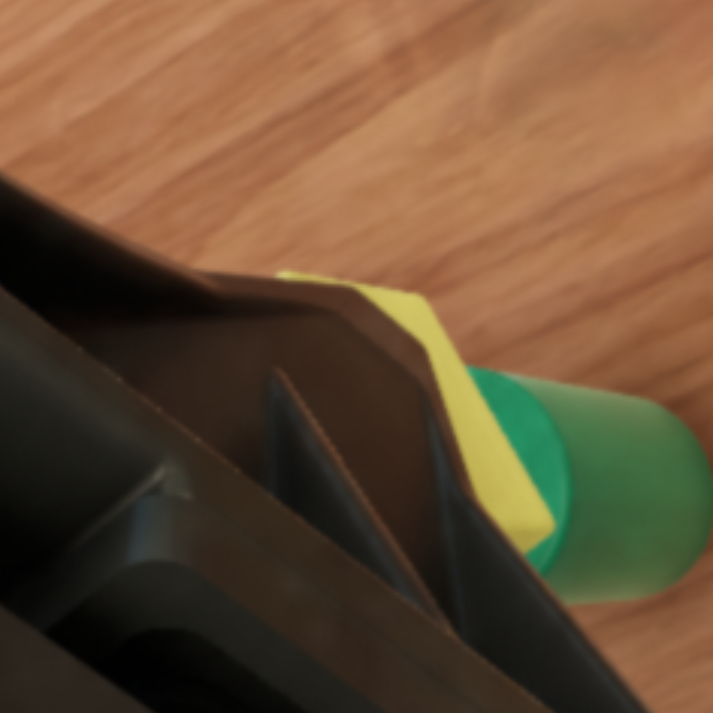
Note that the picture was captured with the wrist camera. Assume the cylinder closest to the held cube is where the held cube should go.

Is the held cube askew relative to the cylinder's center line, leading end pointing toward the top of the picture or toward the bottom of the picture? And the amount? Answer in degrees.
up, 1.4 degrees
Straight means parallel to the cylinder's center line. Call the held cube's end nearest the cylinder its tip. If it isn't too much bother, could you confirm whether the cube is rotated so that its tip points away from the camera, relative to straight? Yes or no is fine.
No
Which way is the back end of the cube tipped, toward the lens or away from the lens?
Away from the lens
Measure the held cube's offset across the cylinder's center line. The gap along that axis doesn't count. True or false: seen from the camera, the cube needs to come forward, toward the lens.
False
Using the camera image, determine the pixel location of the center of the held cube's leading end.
(397, 480)
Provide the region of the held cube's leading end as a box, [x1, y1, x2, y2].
[248, 291, 563, 678]
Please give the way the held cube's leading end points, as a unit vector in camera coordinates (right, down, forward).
[0.51, 0.24, 0.83]
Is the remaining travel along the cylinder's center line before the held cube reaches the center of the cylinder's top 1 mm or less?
no
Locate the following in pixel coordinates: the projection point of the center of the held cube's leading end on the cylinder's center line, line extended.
(373, 486)
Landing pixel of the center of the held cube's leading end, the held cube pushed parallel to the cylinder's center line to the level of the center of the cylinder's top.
(478, 483)
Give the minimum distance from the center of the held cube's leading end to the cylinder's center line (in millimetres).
3.0 mm
